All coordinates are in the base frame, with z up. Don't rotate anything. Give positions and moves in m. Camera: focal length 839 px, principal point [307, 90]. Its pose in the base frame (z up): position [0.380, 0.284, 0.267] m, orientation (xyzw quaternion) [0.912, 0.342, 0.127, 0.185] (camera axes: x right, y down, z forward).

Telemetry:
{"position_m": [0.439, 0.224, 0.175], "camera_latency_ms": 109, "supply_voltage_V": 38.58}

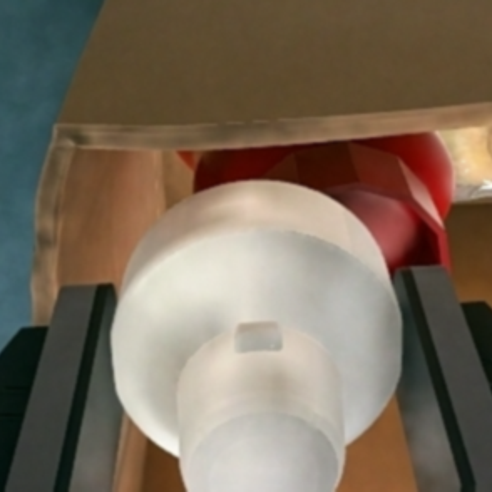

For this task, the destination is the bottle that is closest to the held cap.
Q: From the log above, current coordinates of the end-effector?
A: [0.439, 0.224, 0.175]
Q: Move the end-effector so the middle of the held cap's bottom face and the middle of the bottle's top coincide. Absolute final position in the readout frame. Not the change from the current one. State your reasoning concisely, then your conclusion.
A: Now at [0.439, 0.224, 0.175]
Move by [0.012, 0.009, -0.006]
x: 0.439 + 0.012 = 0.451
y: 0.224 + 0.009 = 0.233
z: 0.175 - 0.006 = 0.169
=> [0.451, 0.233, 0.169]
